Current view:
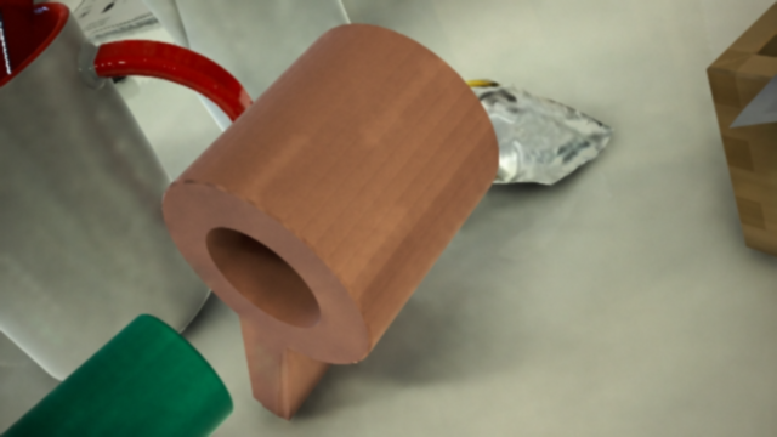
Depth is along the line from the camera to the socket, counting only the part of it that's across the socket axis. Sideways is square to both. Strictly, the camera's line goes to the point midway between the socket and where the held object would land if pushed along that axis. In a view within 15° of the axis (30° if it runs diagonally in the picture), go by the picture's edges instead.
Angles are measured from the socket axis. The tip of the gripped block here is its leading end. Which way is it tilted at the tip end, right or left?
right
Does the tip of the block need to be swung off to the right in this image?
No.
